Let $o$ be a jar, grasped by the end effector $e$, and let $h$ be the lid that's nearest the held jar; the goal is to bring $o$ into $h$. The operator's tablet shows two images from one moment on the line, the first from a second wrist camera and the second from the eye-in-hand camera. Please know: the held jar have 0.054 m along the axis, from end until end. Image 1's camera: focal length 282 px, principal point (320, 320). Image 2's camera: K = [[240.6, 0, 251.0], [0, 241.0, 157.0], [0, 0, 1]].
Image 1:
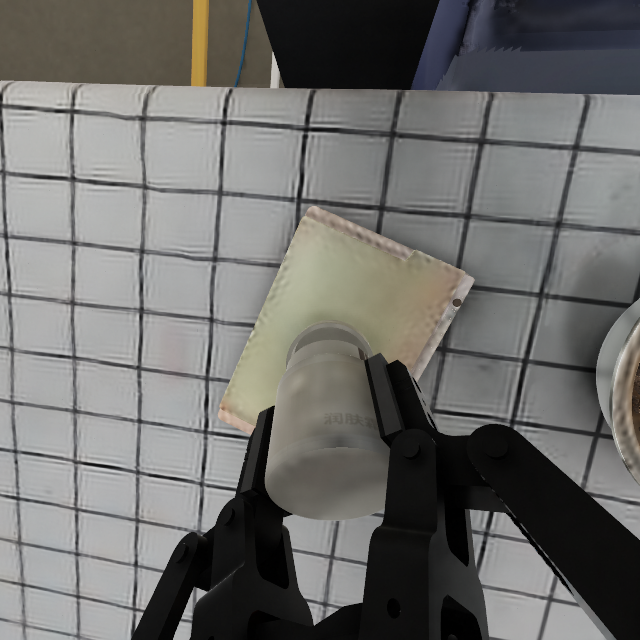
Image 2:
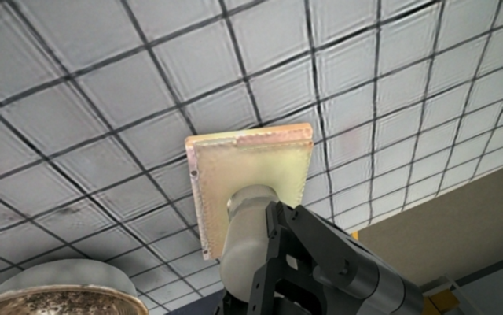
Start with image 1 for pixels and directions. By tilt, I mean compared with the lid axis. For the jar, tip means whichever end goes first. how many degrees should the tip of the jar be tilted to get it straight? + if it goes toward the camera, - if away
-24°
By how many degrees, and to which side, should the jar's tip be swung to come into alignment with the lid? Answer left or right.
10 degrees, right
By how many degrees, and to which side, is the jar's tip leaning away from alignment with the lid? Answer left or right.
10 degrees, left
